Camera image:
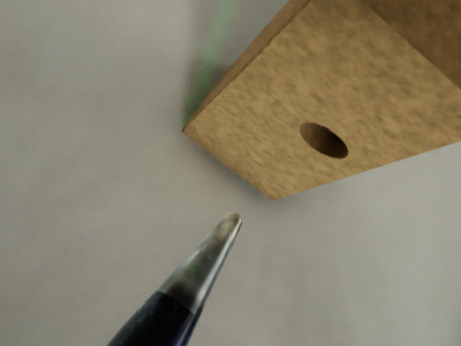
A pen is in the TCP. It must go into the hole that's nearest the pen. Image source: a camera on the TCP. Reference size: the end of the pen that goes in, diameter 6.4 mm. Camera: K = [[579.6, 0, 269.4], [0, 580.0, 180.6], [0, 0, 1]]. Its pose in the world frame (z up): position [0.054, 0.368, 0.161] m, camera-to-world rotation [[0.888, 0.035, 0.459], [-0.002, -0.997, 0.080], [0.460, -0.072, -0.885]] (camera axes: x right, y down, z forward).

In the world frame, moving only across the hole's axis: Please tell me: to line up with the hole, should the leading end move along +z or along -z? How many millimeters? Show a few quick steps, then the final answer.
Move right ≈ 6.2 mm, along [0.76, -0.55, 0.36]
Move to the far side ≈ 13.6 mm, along [0.29, -0.21, -0.93]
z: 6.2 × 0.36 + 13.6 × -0.93 = -10.4 mm
=> -z, 10.4 mm
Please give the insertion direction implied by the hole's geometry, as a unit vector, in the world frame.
[0.59, 0.81, 0.00]
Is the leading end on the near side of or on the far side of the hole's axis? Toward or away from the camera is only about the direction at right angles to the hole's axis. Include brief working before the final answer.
Leading end at (236, 216), hole at (323, 141)
Gap along the axis ≈ 28.2 mm
Pushed straight in, it lands at (314, 98)
Its miss has a component of 30.7 px to the near side
Scale that way ≈ 2.25 px/mm
Offset = 30.7 / 2.25 = 13.6 mm
=> Near side
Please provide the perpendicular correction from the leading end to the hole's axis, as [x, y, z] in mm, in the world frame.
[8.7, -6.3, -10.5]
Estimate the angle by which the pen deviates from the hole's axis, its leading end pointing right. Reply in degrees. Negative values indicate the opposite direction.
0
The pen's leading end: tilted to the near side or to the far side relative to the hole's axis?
Far side
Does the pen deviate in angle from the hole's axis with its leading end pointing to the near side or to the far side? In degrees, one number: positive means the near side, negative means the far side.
-7
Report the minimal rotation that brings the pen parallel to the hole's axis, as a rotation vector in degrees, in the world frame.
[5, -4, 2]
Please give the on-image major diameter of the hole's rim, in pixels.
55 px
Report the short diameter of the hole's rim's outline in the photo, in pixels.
24 px
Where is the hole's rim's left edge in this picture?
(300, 126)
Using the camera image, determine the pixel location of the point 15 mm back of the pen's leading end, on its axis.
(189, 286)
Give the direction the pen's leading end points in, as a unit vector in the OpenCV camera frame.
[0.49, -0.75, 0.44]
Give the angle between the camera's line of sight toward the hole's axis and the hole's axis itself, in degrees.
64°
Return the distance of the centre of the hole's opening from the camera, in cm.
12.6 cm
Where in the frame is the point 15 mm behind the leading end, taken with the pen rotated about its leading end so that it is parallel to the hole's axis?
(188, 287)
